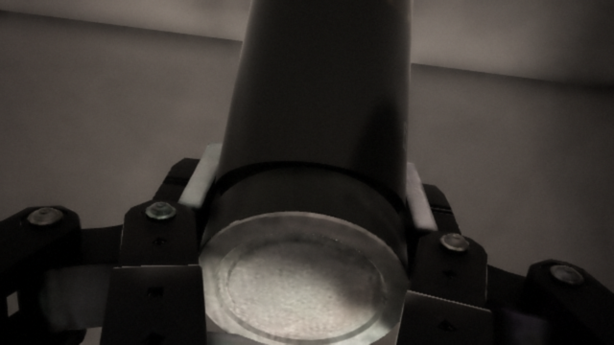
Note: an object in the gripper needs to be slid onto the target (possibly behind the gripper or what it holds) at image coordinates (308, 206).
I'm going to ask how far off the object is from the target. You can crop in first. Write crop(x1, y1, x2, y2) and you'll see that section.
crop(130, 35, 440, 345)
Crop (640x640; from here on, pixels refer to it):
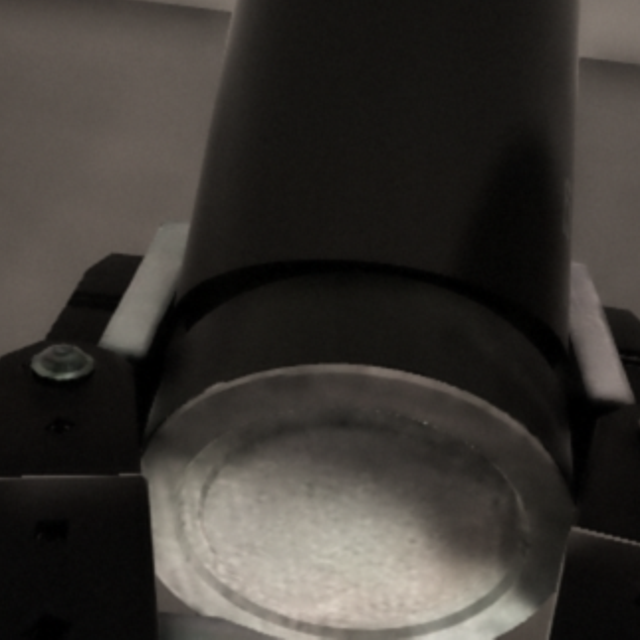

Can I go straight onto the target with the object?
Not yet. Tilt the object's tail end 24 degrees away from the camera, pivoting on its leading end. Move the object 1 mm away from the camera. Then push it straight on.

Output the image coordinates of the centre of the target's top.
[367, 353]

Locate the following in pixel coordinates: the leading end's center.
[360, 432]

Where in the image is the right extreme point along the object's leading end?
[565, 458]

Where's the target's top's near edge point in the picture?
[378, 262]

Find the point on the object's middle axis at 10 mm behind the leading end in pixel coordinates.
[351, 510]

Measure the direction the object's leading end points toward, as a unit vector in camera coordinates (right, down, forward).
[0.08, -0.63, 0.78]

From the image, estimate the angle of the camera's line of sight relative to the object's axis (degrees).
46

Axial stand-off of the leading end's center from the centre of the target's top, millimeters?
9 mm

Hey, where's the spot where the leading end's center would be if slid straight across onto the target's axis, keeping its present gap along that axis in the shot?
[356, 433]

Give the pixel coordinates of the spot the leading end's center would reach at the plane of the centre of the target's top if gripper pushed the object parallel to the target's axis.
[370, 352]

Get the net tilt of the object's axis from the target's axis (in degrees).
24

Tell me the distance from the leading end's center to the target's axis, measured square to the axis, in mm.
1
